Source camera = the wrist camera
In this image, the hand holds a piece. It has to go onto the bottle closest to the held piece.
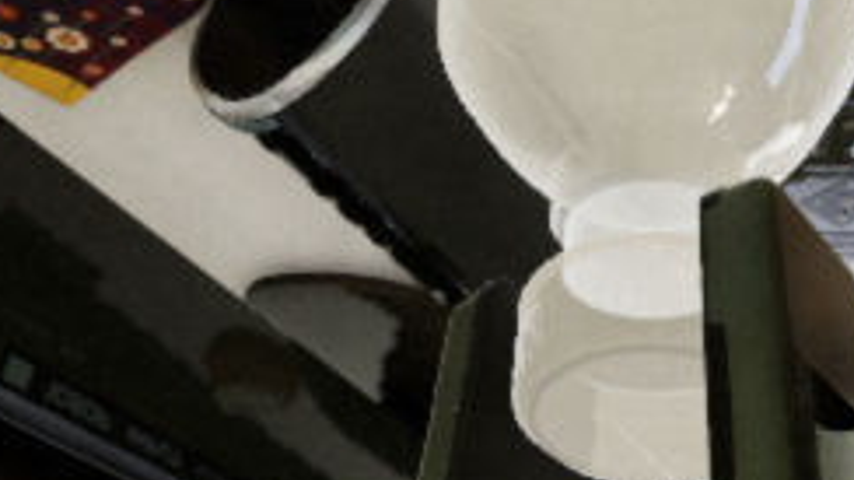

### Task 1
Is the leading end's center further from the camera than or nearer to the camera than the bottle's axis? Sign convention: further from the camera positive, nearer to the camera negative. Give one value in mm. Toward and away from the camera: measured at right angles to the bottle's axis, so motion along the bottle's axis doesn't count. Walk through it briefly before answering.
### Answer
Leading end at (655, 320), bottle at (652, 276)
Gap along the axis ≈ 13.1 mm
Pushed straight on, it lands at (653, 212)
Its miss has a component of 64.2 px nearer to the camera
Scale that way ≈ 4.53 px/mm
Offset = 64.2 / 4.53 = 14.2 mm
Answer: -14.2

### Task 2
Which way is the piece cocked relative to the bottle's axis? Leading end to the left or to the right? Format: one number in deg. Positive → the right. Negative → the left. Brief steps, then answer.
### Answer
Leading end at (655, 320)
10 mm back along its center line: (653, 407)
If it were straight, that would be at (656, 415)
The difference has a component of 2.5 px to the left
At about 10.5 px/mm, that's 2.5 / 10.5 = 0.2 mm
Its rear end leans asin(0.2 / 10) = 1° that way, so its leading end points to the right
Answer: +1

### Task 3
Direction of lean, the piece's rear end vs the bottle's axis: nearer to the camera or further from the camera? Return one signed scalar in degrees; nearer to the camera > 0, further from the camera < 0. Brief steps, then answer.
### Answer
If it were straight, the piece would be seen about 63° from end-on
It's seen about 53° from end-on
Its rear end leans 63 - 53 = 10° nearer to the camera, so its leading end points further from the camera
Answer: +10

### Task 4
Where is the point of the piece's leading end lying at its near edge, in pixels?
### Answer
(654, 229)

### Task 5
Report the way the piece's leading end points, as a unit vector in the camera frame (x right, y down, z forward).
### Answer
[0.04, -0.66, 0.75]
